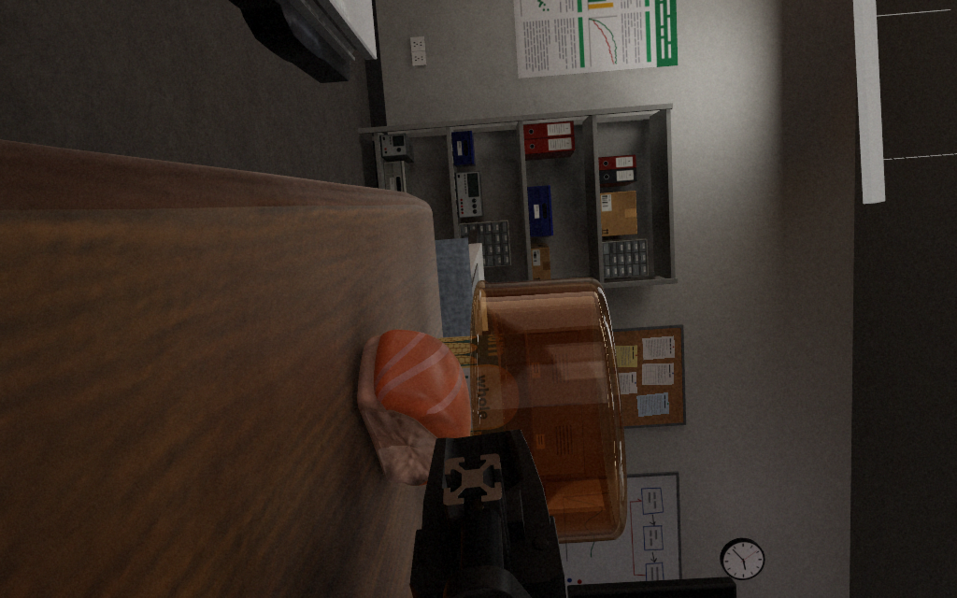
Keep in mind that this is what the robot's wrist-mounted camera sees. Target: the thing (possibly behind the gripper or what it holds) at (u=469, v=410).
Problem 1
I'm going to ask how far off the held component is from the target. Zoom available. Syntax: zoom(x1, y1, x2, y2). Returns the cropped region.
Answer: zoom(310, 168, 740, 598)
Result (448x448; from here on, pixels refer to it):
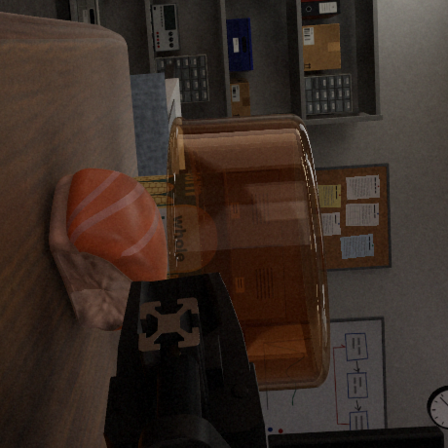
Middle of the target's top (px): [166, 252]
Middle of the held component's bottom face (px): [187, 252]
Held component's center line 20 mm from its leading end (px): [252, 248]
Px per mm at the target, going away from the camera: 0.2
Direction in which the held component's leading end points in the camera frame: [-0.99, 0.08, 0.12]
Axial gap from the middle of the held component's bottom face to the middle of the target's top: 6.7 mm
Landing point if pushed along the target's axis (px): [165, 253]
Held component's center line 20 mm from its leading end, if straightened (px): [251, 248]
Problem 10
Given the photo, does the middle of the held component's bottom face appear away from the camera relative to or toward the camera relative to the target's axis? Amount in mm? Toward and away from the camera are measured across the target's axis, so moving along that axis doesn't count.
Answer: Can't tell exactly from this view: somewhere between 19.0 mm toward and 2.0 mm away. I'd look again from closer, or from another side.
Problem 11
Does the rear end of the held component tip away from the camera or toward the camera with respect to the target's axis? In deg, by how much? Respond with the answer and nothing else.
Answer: 5 deg toward
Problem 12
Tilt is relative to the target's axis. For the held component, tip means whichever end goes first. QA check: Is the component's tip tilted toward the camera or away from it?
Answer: The tip is tilted 5° away from the camera.
